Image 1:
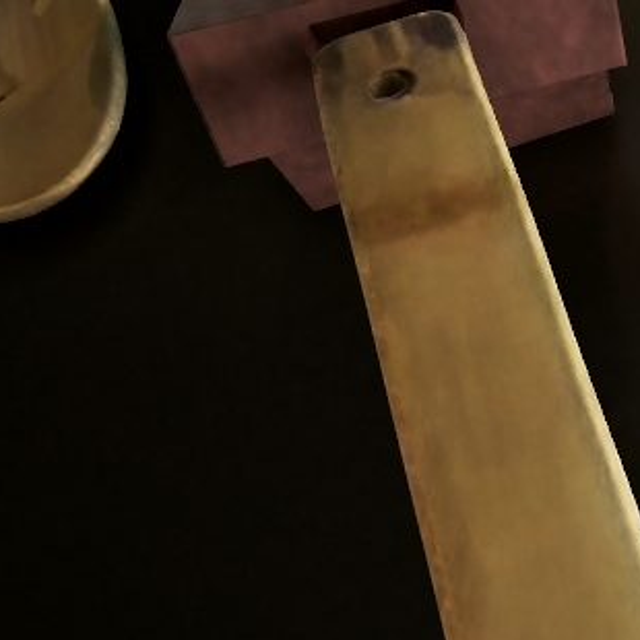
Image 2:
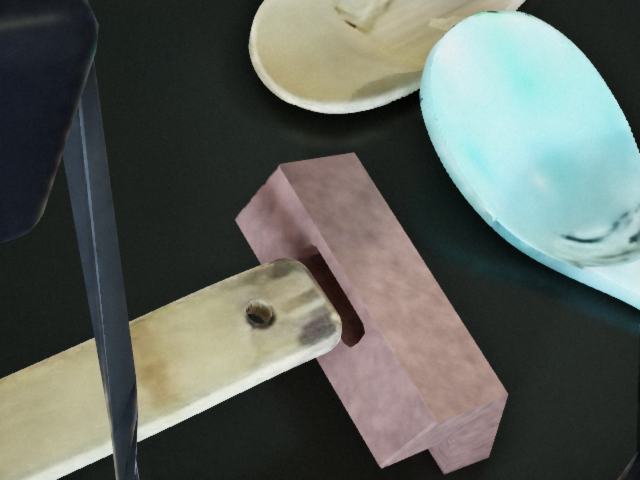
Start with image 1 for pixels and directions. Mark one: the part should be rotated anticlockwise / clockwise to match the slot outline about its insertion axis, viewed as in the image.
clockwise
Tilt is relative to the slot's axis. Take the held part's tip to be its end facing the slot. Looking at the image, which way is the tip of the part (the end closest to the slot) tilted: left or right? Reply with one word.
left
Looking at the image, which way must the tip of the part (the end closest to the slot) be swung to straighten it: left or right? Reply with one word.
right
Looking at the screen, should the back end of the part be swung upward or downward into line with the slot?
upward
